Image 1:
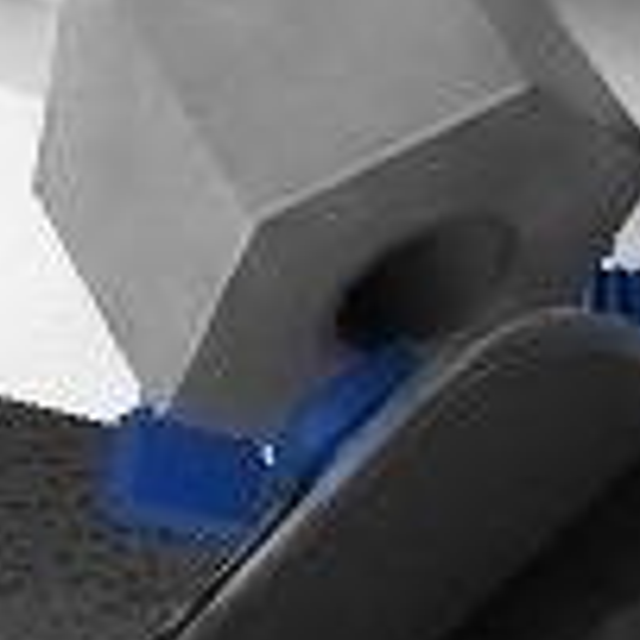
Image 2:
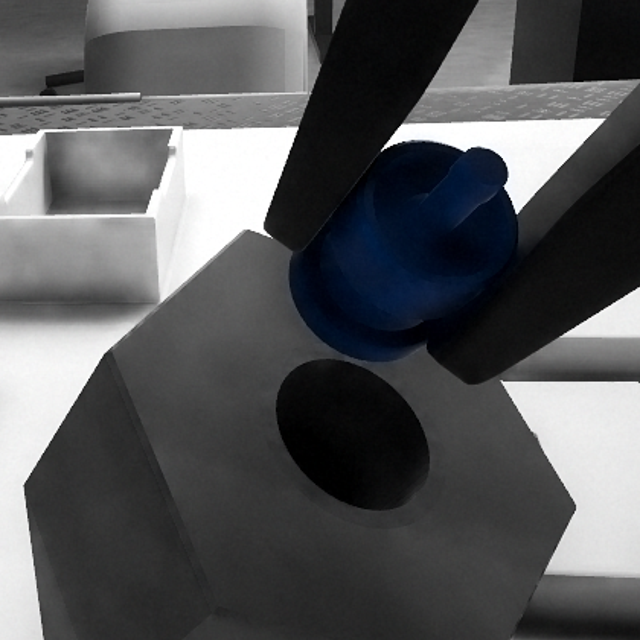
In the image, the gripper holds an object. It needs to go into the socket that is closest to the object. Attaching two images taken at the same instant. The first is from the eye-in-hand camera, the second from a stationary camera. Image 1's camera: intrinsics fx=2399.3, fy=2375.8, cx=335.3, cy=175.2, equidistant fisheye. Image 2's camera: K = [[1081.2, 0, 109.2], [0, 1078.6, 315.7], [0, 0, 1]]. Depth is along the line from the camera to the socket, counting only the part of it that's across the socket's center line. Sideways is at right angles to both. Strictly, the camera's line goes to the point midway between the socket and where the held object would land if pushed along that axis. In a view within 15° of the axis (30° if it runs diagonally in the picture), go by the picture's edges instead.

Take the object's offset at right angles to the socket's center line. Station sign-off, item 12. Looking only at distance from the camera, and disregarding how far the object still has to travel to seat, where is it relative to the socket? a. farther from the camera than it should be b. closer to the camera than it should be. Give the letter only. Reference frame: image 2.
a
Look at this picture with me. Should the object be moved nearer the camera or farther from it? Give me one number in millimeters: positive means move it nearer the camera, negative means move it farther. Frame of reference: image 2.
+7.3 mm
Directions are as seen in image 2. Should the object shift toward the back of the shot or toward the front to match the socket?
Toward the front
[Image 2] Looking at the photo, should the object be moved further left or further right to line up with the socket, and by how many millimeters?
Further right, 8.1 mm
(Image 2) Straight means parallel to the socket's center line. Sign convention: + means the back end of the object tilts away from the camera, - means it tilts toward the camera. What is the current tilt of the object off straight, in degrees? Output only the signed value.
-17
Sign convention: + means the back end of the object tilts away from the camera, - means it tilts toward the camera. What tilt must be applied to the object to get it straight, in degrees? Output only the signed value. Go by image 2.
+17
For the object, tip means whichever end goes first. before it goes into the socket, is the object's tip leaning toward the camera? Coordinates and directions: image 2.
no
